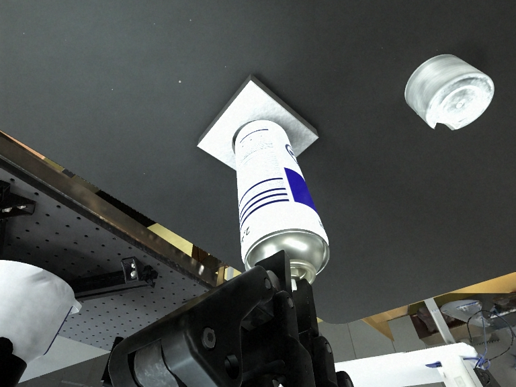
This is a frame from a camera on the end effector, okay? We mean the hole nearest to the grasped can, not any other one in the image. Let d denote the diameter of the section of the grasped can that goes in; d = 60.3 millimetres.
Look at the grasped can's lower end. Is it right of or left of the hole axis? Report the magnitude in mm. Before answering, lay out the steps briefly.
Leading end at (261, 143), hole at (259, 145)
Gap along the axis ≈ 5.1 mm
Pushed straight in, it lands at (261, 141)
Its miss has a component of 2.2 px right
Scale that way ≈ 0.86 px/mm
Offset = 2.2 / 0.86 = 2.6 mm
Answer: 2.6 mm right

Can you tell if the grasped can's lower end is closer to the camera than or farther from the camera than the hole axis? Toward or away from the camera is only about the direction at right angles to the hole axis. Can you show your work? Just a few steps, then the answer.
Leading end at (261, 143), hole at (259, 145)
Gap along the axis ≈ 5.1 mm
Pushed straight in, it lands at (261, 141)
Its miss has a component of 3.9 px closer to the camera
Scale that way ≈ 0.73 px/mm
Offset = 3.9 / 0.73 = 5.3 mm
Answer: Closer

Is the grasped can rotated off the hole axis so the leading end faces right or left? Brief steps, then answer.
Leading end at (261, 143)
50 mm back along its center line: (266, 166)
If it were straight, that would be at (262, 170)
The difference has a component of 4.1 px right
At about 0.99 px/mm, that's 4.1 / 0.99 = 4.1 mm
Its rear end leans asin(4.1 / 50) = 5° that way, so its leading end points left
Answer: Left

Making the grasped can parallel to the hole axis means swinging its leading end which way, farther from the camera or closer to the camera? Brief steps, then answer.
Leading end at (261, 143)
50 mm back along its center line: (266, 166)
If it were straight, that would be at (262, 170)
The difference has a component of 3.1 px closer to the camera
At about 0.79 px/mm, that's 3.1 / 0.79 = 3.9 mm
Its rear end leans asin(3.9 / 50) = 4° that way, so its leading end points farther from the camera
Answer: Closer
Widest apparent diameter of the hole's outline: 55 px
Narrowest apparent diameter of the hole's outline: 47 px
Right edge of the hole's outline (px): (286, 143)
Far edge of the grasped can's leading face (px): (262, 164)
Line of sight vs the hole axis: 33°
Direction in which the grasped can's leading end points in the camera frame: [-0.09, -0.61, 0.78]
